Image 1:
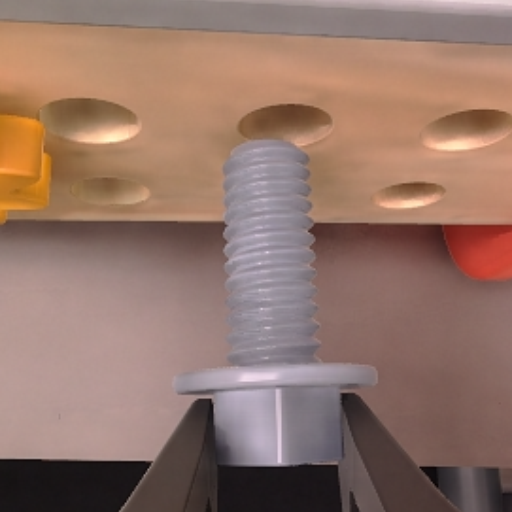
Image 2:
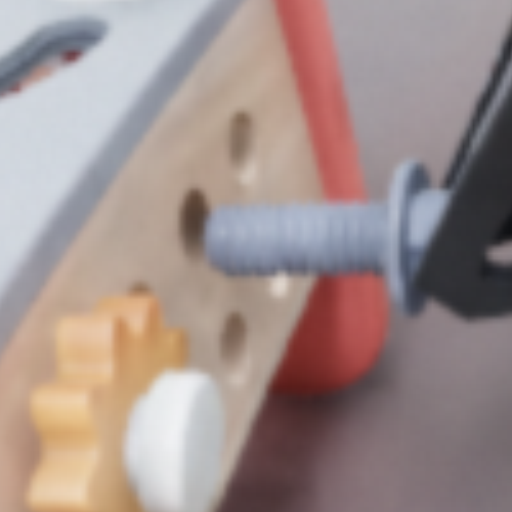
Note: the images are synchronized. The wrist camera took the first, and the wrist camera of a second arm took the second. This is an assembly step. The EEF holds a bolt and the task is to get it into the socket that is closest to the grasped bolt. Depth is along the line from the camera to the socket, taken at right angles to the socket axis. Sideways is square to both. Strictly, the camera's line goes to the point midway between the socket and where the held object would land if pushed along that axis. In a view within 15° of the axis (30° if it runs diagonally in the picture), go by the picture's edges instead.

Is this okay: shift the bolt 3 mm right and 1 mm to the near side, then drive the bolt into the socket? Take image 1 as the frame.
No. Swing the bolt's back end 2° to the near side, pivoting on its leading end. Then make that move, and guide it straight in.
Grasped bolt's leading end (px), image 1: (268, 152)
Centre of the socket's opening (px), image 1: (285, 126)
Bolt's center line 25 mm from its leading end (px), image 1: (274, 289)
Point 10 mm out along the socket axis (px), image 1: (287, 177)
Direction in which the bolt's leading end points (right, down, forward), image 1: [-0.04, -0.95, 0.31]
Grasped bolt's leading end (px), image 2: (215, 238)
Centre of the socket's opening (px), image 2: (196, 227)
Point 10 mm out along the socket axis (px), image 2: (243, 224)
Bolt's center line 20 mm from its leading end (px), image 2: (311, 236)
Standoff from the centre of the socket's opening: 5 mm
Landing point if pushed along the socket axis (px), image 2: (193, 240)
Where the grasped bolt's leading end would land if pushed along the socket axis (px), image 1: (267, 129)

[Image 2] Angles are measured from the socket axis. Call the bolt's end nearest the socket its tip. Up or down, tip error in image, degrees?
Up 2°
